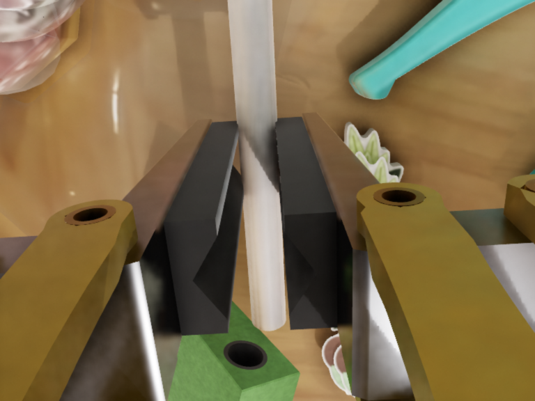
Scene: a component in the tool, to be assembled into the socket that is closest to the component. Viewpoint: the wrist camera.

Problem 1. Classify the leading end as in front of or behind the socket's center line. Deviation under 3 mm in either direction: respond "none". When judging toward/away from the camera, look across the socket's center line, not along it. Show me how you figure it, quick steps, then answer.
Leading end at (269, 321), socket at (245, 354)
Gap along the axis ≈ 11.6 mm
Pushed straight in, it lands at (261, 351)
Its miss has a component of 7.1 px away from the viewer
Scale that way ≈ 1.9 px/mm
Offset = 7.1 / 1.9 = 3.7 mm
Answer: behind
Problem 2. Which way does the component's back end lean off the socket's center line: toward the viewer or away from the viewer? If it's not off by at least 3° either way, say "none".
toward
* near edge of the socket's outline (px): (242, 365)
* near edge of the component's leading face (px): (267, 332)
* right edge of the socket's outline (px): (263, 359)
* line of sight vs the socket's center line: 53°
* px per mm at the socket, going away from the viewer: 1.9
